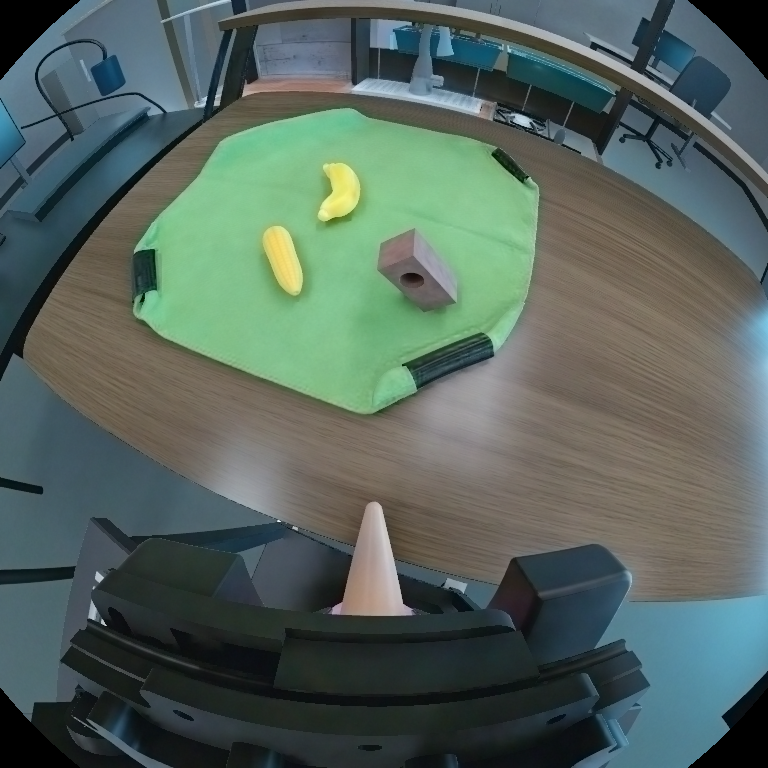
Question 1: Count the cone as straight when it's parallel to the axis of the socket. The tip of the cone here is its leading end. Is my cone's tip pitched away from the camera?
No.
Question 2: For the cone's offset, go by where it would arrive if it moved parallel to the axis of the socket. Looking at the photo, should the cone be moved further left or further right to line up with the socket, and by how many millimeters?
Further right, 8.1 mm
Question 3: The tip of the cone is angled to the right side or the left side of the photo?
It is angled to the left side.
